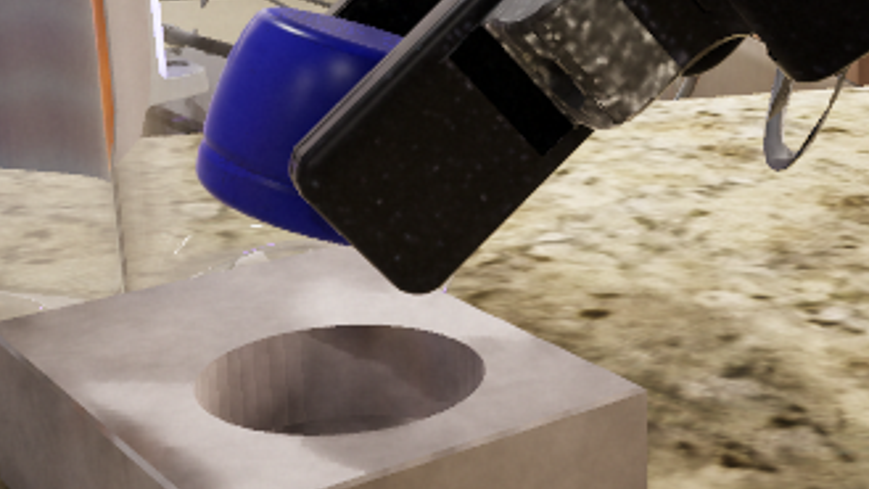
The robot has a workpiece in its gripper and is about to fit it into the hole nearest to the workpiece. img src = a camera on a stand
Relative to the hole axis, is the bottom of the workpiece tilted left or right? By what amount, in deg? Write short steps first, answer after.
Bottom at (316, 212)
20 mm back along its center line: (359, 54)
If it were straight, that would be at (306, 50)
The difference has a component of 53.1 px right
At about 8.48 px/mm, that's 53.1 / 8.48 = 6.3 mm
Its top leans asin(6.3 / 20) = 18° that way, so its bottom points left
Final answer: left, 18 degrees
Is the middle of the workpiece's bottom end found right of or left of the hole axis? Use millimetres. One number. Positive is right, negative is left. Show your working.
Bottom at (316, 212), hole at (340, 375)
Gap along the axis ≈ 21.8 mm
Pushed straight in, it lands at (327, 378)
Its miss has a component of 14.0 px left
Scale that way ≈ 8.02 px/mm
Offset = 14.0 / 8.02 = 1.7 mm
Final answer: -1.7
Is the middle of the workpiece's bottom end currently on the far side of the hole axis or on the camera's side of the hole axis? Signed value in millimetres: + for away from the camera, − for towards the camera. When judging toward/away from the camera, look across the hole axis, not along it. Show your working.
Bottom at (316, 212), hole at (340, 375)
Gap along the axis ≈ 21.8 mm
Pushed straight in, it lands at (327, 378)
Its miss has a component of 2.2 px towards the camera
Scale that way ≈ 3.0 px/mm
Offset = 2.2 / 3.0 = 0.7 mm
Final answer: -0.7
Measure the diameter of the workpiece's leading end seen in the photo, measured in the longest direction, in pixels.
251 px
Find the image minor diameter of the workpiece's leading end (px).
56 px
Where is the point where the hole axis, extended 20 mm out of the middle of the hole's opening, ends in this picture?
(331, 223)
